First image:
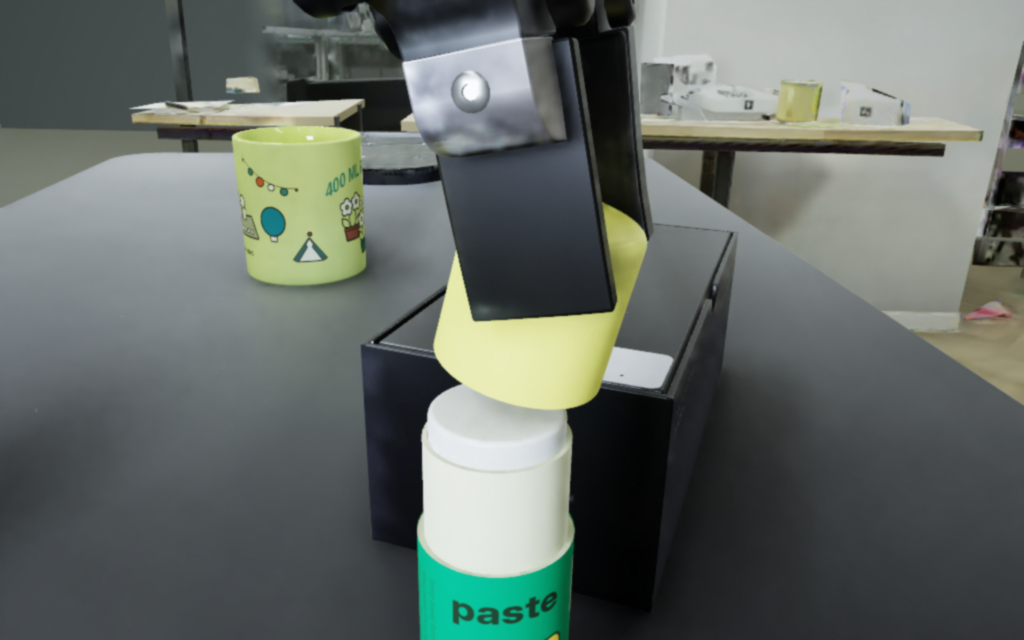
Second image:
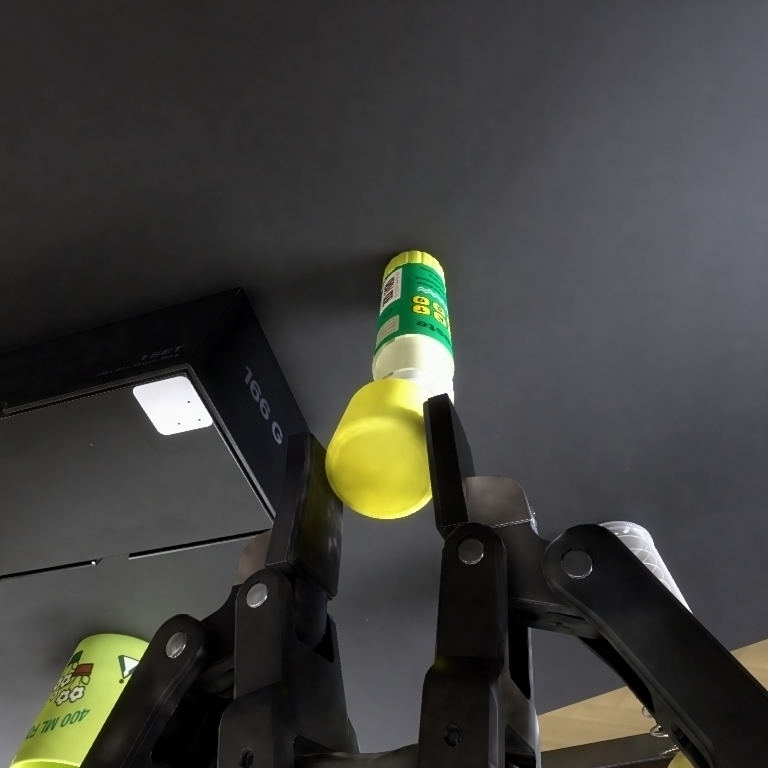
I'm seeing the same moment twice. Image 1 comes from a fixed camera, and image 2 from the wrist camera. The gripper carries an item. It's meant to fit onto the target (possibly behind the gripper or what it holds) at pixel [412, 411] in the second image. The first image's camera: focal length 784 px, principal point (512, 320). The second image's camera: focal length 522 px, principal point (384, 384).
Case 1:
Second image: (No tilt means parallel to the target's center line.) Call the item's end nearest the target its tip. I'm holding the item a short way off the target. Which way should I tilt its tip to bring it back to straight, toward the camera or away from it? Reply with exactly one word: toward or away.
toward

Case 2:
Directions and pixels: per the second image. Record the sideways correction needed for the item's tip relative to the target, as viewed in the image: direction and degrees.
Left, 5°

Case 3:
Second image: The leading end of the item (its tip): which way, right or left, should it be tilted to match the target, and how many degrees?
Left, 5°

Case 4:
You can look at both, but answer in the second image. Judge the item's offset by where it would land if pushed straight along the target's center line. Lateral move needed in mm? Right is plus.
5.8 mm

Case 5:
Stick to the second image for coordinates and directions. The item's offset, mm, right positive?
-5.8 mm
